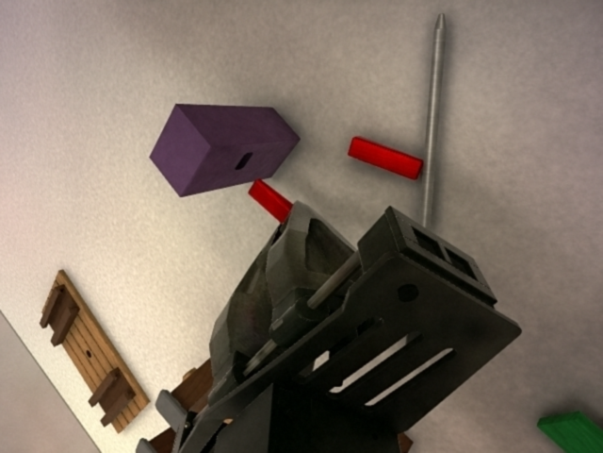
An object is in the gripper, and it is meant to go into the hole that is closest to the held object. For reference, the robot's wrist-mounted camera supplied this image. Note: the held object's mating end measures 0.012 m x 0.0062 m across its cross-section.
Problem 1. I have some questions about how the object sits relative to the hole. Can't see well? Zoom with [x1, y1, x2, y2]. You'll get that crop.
[200, 140, 310, 250]
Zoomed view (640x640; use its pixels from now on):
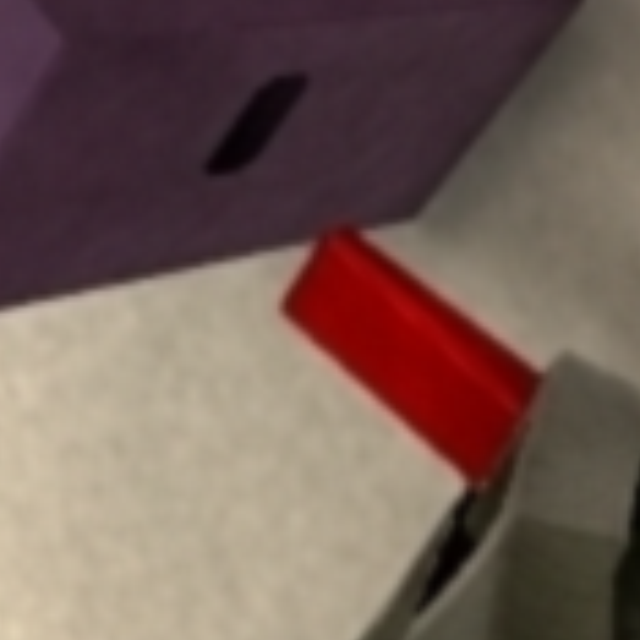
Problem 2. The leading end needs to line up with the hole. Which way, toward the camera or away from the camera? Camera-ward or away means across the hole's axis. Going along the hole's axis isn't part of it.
Toward
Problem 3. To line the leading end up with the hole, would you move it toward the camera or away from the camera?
Toward
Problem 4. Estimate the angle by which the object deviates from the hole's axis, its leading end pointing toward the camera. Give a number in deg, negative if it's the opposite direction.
+9
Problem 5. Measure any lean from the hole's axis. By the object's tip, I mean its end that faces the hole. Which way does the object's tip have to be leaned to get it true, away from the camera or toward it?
Away
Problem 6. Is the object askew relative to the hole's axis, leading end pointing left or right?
Left
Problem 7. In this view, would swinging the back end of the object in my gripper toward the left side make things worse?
No
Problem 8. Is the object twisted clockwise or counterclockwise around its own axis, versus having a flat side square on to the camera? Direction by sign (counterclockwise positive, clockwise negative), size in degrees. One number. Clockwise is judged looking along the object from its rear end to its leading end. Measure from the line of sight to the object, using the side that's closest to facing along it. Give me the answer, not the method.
+33
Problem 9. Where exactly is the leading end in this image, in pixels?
[306, 264]
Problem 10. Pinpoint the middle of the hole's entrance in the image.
[256, 125]
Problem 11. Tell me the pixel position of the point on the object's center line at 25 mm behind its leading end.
[501, 424]
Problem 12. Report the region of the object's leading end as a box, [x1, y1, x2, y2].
[274, 218, 338, 308]
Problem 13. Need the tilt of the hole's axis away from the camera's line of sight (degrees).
66 deg
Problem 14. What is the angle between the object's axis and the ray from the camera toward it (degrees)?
79 deg
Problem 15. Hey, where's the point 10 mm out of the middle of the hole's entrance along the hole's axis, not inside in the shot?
[318, 199]
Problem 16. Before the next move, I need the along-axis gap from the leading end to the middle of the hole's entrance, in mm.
12 mm
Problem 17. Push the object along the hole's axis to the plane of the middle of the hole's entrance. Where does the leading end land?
[232, 174]
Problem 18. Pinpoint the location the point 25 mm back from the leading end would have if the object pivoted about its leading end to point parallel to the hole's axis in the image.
[463, 453]
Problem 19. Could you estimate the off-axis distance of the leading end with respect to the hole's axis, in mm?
7 mm
